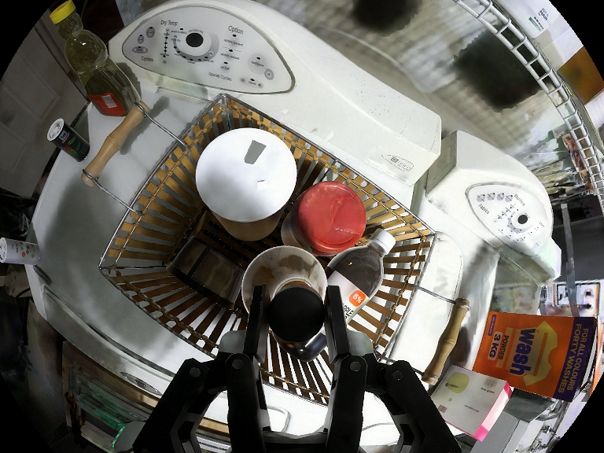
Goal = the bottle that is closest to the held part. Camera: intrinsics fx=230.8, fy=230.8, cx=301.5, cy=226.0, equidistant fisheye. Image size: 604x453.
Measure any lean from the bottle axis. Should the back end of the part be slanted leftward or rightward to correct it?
It should be slanted rightward.
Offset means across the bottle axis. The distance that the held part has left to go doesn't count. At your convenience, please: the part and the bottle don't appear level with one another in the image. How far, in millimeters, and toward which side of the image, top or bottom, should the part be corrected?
Toward the top, 4.7 mm
